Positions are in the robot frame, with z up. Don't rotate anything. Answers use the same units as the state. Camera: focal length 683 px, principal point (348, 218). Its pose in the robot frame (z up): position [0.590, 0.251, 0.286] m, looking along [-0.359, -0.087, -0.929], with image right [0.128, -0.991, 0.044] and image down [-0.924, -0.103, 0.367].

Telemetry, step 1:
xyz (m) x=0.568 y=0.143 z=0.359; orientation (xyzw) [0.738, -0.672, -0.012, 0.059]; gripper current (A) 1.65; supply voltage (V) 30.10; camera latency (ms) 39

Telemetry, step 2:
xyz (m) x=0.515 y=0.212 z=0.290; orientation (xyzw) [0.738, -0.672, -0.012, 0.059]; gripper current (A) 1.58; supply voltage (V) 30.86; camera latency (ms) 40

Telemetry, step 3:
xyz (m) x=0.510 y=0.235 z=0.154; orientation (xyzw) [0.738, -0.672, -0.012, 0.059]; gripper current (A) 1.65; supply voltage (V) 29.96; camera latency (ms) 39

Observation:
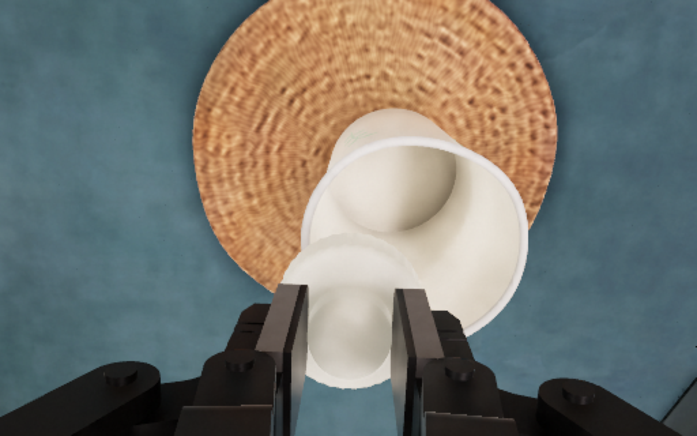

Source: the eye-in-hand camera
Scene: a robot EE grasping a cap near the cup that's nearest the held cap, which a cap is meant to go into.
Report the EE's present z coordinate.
0.154 m
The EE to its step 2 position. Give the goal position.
x=0.515 y=0.212 z=0.290
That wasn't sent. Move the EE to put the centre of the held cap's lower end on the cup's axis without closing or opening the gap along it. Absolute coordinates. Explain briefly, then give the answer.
Now at x=0.510 y=0.235 z=0.154
Move by x=0.002 y=-0.022 z=0.000
x: 0.510 + 0.002 = 0.512
y: 0.235 - 0.022 = 0.213
z: 0.154 + 0.000 = 0.154
=> x=0.512 y=0.213 z=0.154
